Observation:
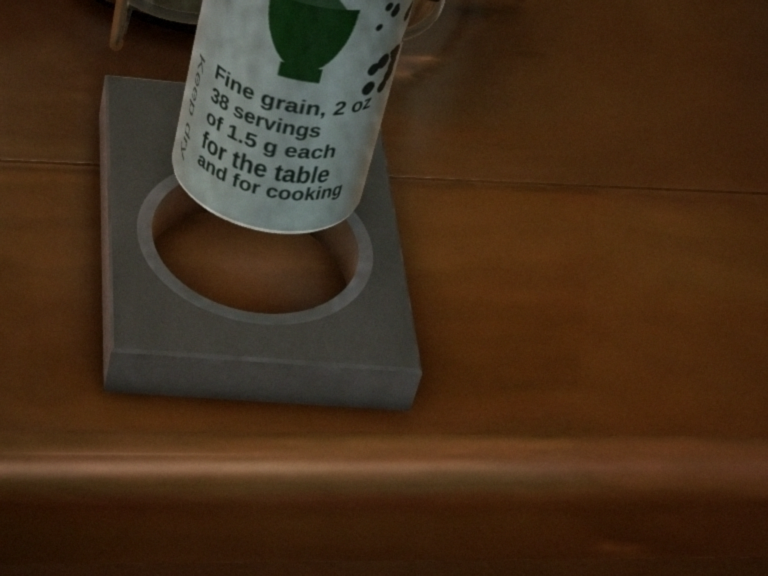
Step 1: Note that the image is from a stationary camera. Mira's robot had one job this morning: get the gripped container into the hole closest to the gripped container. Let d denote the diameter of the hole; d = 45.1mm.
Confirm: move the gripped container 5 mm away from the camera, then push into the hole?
Not yet. That move goes the wrong way. Tilt the gripped container's back end 5.5° toward the camera, pivoting on its lower end. Shift the gripped container 5 mm toward the camera. Then slide it straight in.
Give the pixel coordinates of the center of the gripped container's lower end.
(266,177)
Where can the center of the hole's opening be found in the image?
(256,239)
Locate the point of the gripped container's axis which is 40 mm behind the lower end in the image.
(304,17)
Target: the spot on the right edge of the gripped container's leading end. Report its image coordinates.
(359,199)
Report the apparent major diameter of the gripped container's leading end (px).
192 px
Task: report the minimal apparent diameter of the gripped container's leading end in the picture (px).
109 px
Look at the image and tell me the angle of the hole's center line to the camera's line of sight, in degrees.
48.1°
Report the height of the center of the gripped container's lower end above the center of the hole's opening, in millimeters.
14 mm
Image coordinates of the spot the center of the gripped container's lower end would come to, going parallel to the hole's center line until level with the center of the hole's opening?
(255,223)
